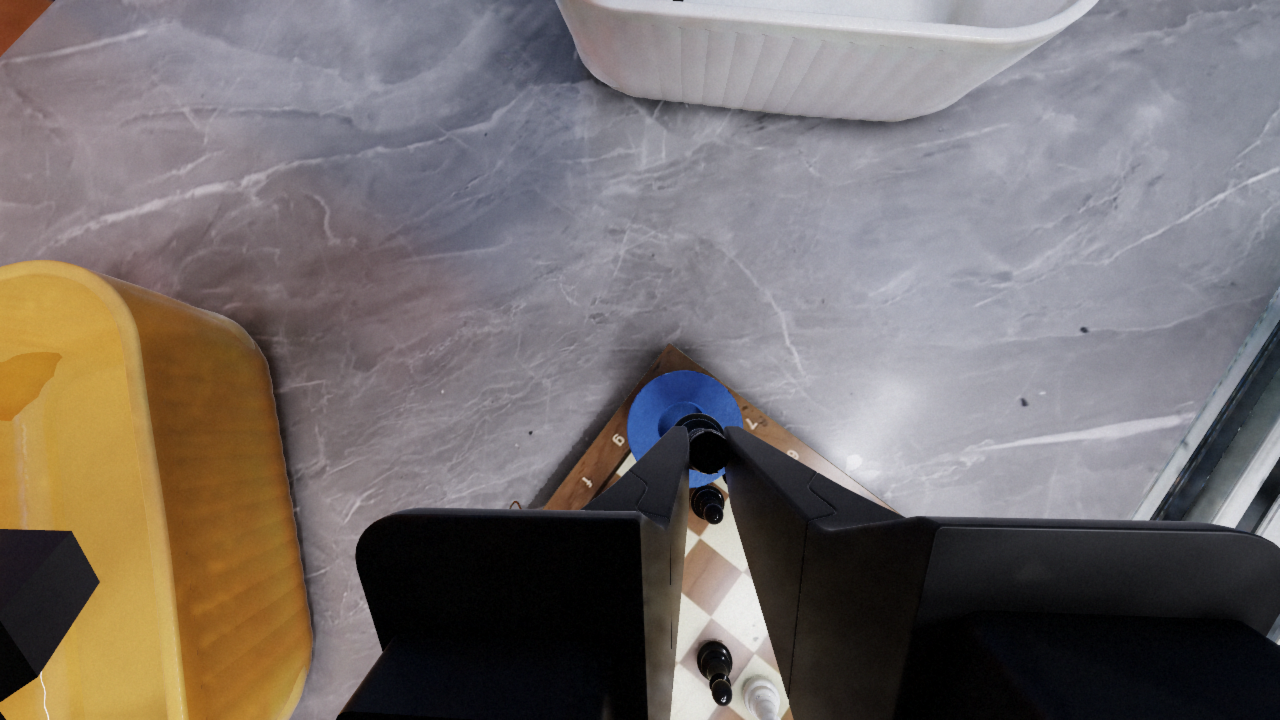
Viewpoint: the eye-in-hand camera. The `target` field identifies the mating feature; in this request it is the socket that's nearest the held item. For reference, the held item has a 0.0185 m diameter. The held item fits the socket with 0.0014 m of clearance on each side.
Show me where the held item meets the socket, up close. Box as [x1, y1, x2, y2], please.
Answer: [630, 370, 740, 480]
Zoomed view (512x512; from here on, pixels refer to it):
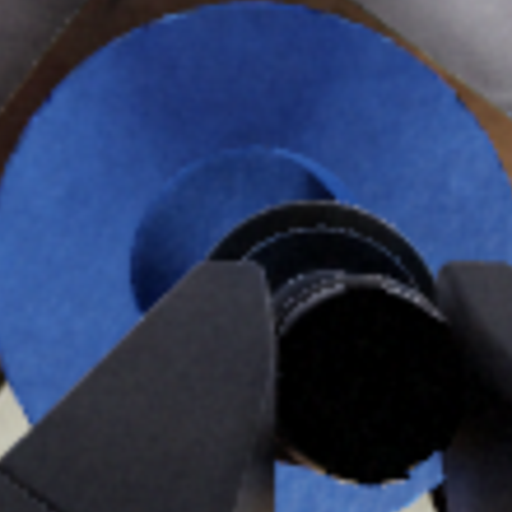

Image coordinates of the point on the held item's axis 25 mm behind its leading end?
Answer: (360, 378)

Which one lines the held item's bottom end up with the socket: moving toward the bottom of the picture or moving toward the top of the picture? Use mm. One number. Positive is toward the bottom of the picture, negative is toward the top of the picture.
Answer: -2.3

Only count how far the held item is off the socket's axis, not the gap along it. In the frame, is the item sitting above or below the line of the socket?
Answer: Below

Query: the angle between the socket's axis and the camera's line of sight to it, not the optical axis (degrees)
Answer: 6°

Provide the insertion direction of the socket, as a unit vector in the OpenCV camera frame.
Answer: [0.04, 0.11, 0.99]

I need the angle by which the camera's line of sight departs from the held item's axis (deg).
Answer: 9°

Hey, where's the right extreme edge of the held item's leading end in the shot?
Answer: (443, 330)

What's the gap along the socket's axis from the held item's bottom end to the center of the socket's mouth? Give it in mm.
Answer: Hard to tell from nearly end-on: roughly 19 to 35 mm. A look from the side would help.

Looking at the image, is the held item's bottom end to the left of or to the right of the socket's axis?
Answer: Right

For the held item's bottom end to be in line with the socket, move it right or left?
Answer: Left

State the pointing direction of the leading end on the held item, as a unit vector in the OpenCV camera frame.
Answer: [0.04, 0.11, 0.99]

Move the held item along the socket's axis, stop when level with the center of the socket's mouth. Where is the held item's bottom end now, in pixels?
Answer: (279, 298)

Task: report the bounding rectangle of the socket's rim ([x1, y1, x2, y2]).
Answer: [130, 146, 381, 399]

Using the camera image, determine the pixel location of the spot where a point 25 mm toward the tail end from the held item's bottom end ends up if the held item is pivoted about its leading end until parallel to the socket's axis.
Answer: (362, 377)

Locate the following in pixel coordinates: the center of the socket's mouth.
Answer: (255, 272)

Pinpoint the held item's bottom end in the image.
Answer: (312, 330)
